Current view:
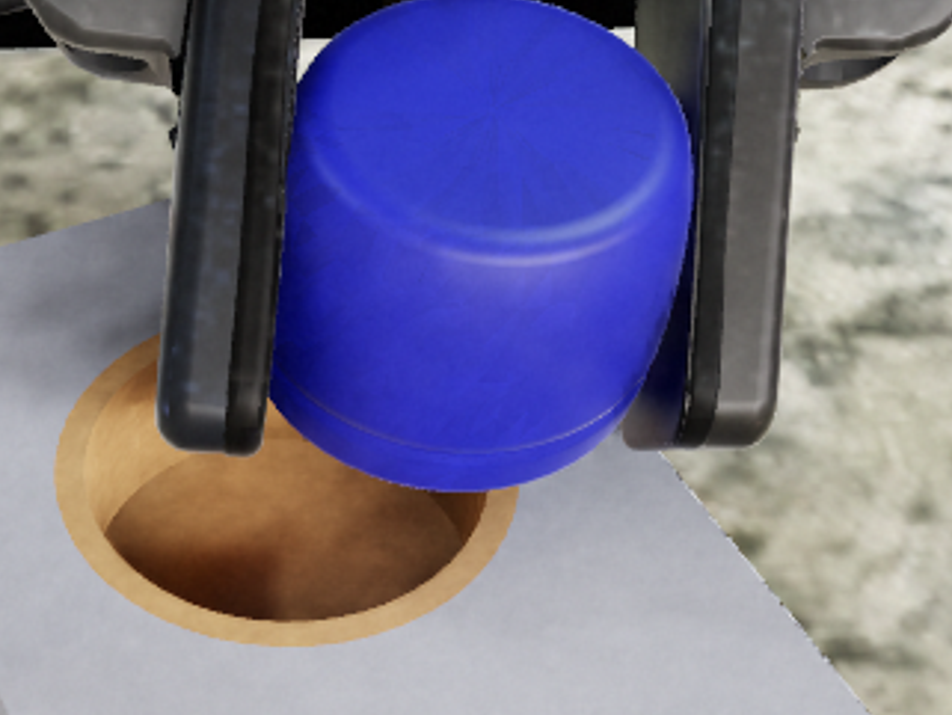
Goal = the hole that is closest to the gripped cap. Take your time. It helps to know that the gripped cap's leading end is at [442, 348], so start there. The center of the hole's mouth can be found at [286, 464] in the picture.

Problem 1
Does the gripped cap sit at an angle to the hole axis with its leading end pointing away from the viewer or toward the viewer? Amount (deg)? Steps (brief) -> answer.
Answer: If it were straight, the gripped cap would be seen about 47° from end-on
It's seen about 42° from end-on
Its upper end leans 47 - 42 = 5° toward the viewer, so its leading end points away from the viewer
Answer: away, 5°

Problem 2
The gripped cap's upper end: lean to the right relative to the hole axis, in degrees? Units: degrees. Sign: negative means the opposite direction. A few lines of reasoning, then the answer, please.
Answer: Leading end at [442, 348]
20 mm back along its center line: [480, 152]
If it were straight, that would be at [470, 132]
The difference has a component of 11.4 px to the right
At about 14.69 px/mm, that's 11.4 / 14.69 = 0.8 mm
Its upper end leans asin(0.8 / 20) = 2° that way, so its leading end points to the left
Answer: 2

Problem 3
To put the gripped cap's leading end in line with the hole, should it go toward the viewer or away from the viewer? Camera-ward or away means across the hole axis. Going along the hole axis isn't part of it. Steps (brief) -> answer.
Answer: Leading end at [442, 348], hole at [286, 464]
Gap along the axis ≈ 10.4 mm
Pushed straight in, it lands at [429, 443]
Its miss has a component of 32.4 px away from the viewer
Scale that way ≈ 8.9 px/mm
Offset = 32.4 / 8.9 = 3.6 mm
Answer: toward
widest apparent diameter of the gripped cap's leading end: 389 px
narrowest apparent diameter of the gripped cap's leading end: 291 px
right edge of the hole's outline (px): [490, 480]
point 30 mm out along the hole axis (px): [299, 160]
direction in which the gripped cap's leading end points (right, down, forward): [-0.02, 0.52, 0.86]
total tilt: 6°
